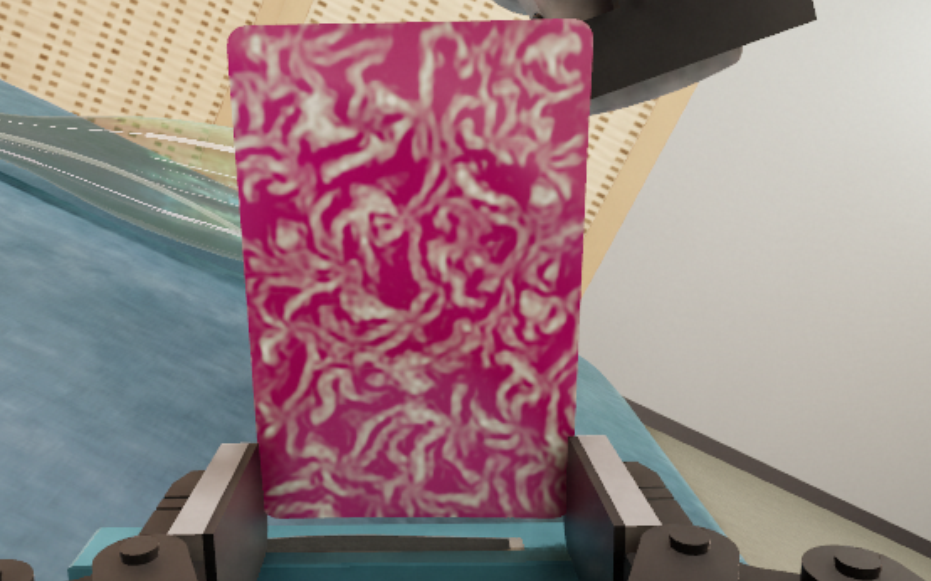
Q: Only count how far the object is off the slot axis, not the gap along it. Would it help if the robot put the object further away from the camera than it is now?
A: Yes
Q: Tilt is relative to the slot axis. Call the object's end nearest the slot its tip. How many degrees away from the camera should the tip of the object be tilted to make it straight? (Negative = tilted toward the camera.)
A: -5°
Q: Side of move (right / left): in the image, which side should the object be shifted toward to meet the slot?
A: Left
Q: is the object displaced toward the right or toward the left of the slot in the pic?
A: toward the right
